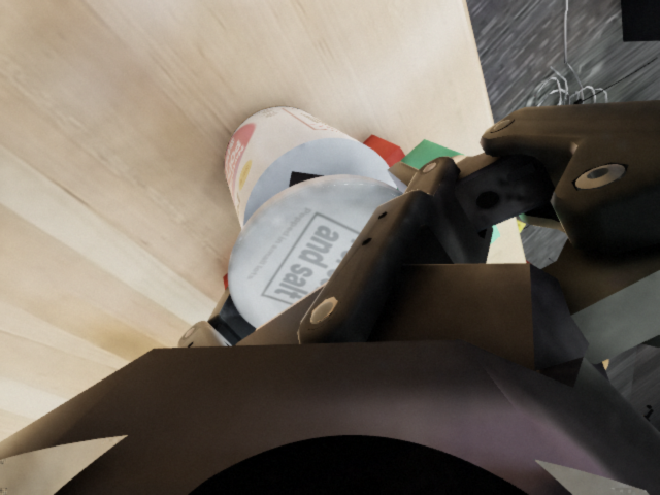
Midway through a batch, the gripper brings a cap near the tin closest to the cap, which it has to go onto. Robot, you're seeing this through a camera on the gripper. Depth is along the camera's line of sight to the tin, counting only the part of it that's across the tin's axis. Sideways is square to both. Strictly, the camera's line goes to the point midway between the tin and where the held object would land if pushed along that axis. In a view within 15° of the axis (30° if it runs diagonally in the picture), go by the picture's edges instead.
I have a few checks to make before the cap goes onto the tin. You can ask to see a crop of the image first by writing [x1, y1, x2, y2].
[150, 50, 490, 390]
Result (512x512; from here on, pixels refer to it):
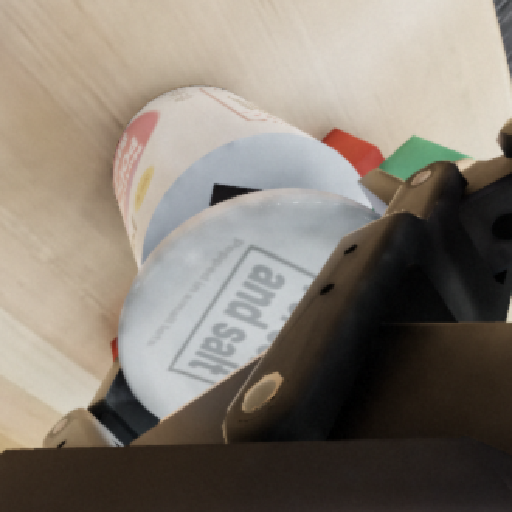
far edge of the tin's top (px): (319, 332)
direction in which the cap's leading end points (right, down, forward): [-0.18, -0.55, 0.81]
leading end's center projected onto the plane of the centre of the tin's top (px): (245, 281)
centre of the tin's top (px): (266, 258)
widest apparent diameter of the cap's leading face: 303 px
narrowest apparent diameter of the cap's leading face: 236 px
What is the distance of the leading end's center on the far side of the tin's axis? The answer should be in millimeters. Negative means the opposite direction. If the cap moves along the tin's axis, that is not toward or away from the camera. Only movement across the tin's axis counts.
2.0
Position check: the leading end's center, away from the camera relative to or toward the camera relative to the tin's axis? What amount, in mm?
2.0 mm away
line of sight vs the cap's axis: 39 degrees
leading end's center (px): (277, 328)
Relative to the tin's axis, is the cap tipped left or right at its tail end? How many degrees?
11 degrees left
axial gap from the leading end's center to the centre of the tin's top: 27.1 mm
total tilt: 11 degrees
